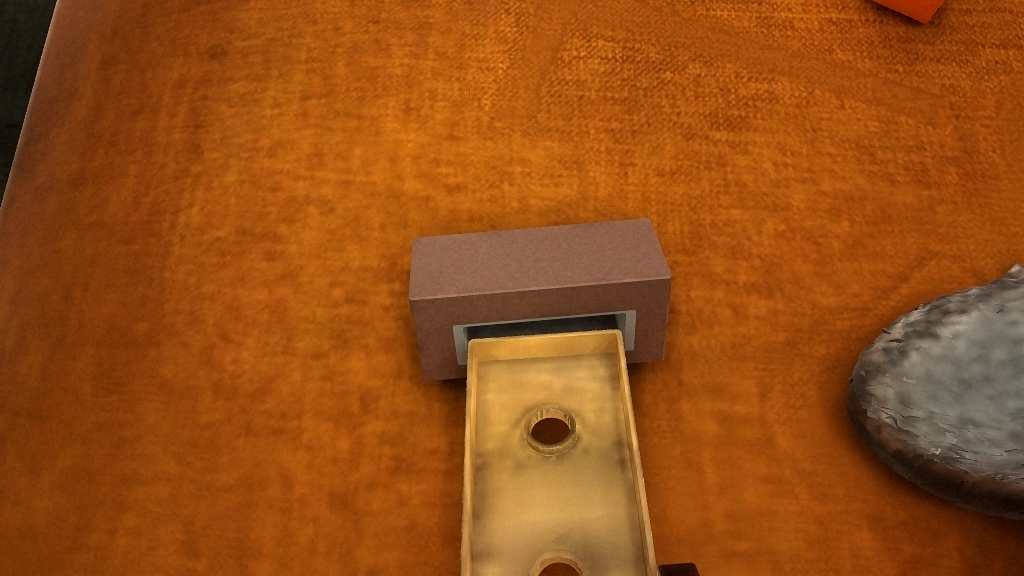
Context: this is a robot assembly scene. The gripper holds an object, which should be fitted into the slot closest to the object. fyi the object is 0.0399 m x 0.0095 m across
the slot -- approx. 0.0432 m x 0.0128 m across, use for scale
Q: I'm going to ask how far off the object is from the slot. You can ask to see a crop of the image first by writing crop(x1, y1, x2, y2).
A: crop(320, 176, 720, 576)
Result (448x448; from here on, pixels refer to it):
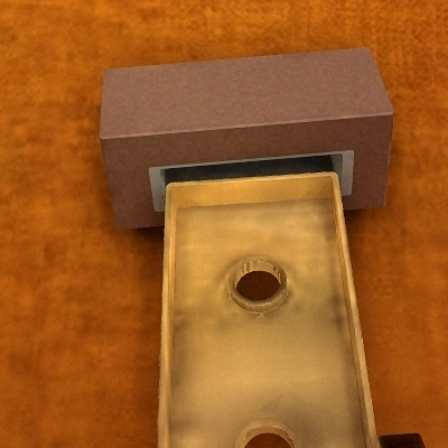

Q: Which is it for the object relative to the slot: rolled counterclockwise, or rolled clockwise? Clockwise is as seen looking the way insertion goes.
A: counterclockwise

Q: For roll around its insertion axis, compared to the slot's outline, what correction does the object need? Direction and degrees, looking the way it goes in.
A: Clockwise 2°

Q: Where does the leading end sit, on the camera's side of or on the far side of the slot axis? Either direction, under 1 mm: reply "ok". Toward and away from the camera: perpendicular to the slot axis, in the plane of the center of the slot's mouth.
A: ok

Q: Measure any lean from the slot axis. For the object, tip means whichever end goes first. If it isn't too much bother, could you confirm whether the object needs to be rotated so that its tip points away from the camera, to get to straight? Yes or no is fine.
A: Yes

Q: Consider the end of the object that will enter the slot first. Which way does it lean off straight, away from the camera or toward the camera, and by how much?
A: Toward the camera, 7°
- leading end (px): [252, 189]
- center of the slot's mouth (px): [252, 181]
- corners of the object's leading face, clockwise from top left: [165, 181], [337, 170], [336, 196], [171, 207]
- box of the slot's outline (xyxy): [159, 153, 342, 208]
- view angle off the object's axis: 50 deg
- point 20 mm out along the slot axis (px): [261, 242]
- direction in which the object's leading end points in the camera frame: [-0.01, -0.71, 0.70]
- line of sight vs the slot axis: 42 deg
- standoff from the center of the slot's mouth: 3 mm
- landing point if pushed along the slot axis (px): [251, 180]
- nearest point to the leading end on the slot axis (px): [253, 190]
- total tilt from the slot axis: 8 deg
